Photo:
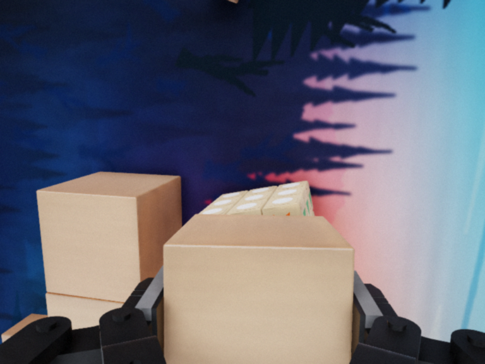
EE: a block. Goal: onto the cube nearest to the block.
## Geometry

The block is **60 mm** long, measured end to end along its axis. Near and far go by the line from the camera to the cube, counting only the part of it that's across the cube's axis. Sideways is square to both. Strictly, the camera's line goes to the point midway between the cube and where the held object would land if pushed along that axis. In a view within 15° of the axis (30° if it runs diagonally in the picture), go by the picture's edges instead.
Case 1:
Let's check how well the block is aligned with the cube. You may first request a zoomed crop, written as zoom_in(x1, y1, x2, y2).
zoom_in(160, 104, 420, 364)
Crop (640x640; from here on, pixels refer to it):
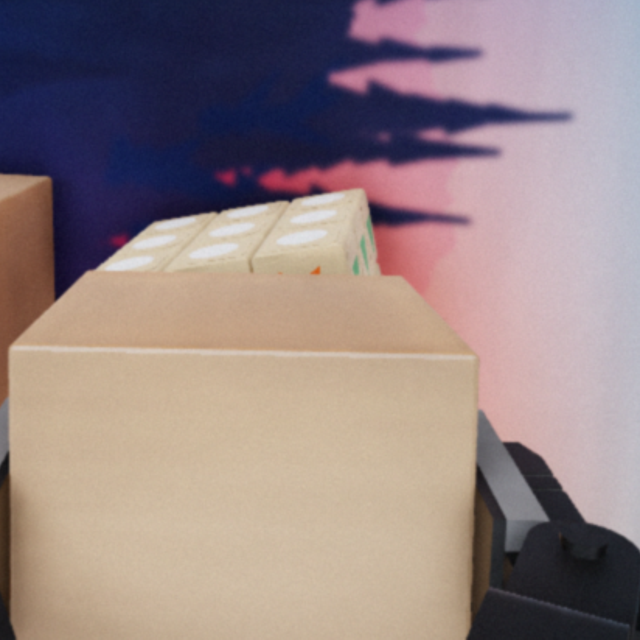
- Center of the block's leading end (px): x=241, y=428
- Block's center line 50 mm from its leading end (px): x=239, y=544
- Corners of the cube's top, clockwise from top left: x=72, y=285, x=343, y=243, x=396, y=514, x=132, y=534
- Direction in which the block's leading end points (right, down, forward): [0.05, -0.08, 1.00]
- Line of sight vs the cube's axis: 26°
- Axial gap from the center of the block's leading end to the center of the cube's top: 10.8 mm
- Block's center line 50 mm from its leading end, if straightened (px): x=172, y=581
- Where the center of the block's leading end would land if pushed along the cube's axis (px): x=252, y=405
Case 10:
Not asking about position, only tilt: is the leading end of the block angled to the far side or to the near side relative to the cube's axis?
Far side
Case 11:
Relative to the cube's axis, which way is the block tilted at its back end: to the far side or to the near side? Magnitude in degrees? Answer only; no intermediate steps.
Near side, 11°
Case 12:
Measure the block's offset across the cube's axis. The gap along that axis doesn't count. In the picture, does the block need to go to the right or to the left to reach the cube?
It needs to go to the left.
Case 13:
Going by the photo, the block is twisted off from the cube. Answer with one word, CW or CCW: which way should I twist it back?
CCW
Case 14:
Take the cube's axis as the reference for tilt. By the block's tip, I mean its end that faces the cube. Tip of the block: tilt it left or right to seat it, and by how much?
Right by 7°
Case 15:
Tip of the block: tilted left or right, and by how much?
Left by 7°
